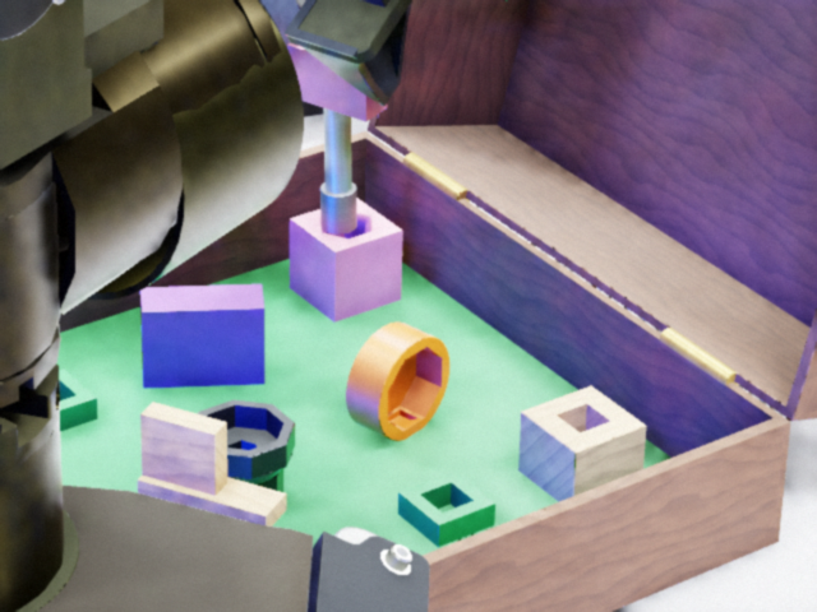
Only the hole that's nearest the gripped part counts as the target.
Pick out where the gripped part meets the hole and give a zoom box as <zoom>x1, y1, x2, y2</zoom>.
<zoom>230, 80, 440, 290</zoom>
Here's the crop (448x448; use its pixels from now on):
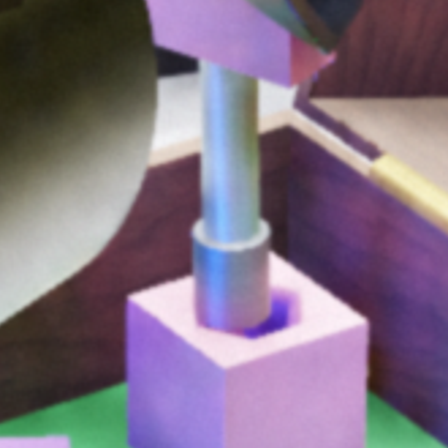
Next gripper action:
Move the gripped part 2.2 mm to the right and 3.1 mm away from the viewer. Then slide it straight in.
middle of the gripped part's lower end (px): (232, 312)
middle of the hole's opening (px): (247, 308)
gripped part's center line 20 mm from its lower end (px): (230, 193)
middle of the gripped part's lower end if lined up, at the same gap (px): (247, 301)
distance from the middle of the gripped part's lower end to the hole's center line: 3.8 mm
